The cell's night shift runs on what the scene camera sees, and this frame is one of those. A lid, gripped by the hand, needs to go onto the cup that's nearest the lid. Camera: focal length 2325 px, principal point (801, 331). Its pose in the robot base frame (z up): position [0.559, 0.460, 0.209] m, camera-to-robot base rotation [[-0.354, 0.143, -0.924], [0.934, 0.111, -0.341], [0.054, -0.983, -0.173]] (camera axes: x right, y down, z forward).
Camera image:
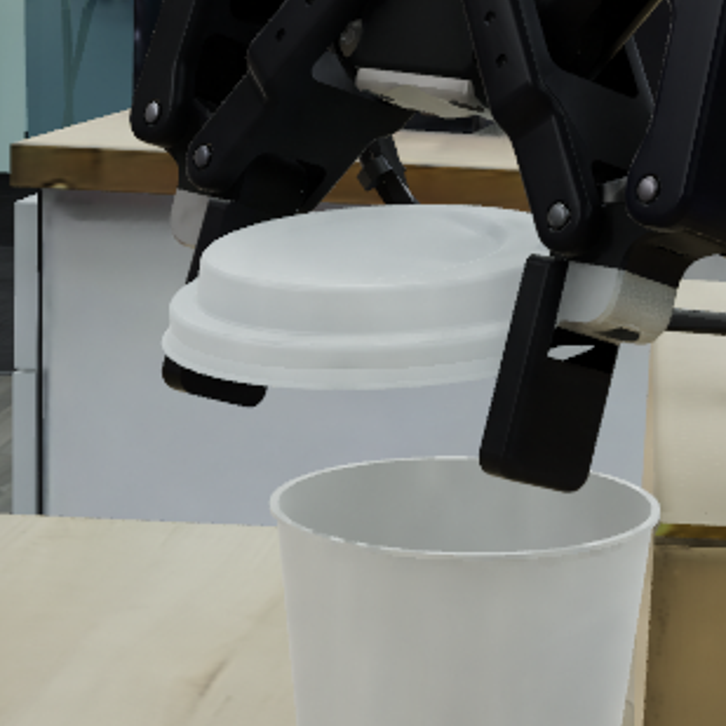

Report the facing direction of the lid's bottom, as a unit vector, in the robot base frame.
[-0.11, 0.03, -0.99]

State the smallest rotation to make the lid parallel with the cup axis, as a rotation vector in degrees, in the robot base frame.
[-2, -6, 0]

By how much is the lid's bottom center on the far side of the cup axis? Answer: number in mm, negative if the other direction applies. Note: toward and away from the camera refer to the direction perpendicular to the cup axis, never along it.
-23.8

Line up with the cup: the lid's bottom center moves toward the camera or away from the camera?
away

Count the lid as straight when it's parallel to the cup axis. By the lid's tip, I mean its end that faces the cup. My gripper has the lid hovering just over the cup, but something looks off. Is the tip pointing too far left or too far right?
Too far right.

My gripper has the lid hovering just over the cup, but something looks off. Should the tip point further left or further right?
Further left.

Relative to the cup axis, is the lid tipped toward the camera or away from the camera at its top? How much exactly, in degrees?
toward, 5°

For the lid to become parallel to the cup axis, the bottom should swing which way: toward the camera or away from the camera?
toward

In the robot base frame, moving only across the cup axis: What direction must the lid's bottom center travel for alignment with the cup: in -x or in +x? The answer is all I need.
-x

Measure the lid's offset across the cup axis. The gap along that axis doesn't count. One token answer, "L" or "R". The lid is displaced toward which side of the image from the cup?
L

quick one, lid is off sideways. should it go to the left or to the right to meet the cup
to the right
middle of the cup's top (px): (467, 501)
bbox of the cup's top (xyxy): [268, 456, 659, 554]
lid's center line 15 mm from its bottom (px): (390, 245)
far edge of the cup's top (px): (465, 456)
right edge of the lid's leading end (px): (621, 313)
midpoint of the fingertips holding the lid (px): (345, 491)
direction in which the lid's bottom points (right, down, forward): [0.01, 0.96, 0.26]
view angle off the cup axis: 76°

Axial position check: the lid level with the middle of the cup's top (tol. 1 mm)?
no
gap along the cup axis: 39.4 mm
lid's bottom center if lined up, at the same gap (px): (473, 305)
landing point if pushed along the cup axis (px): (390, 532)
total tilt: 7°
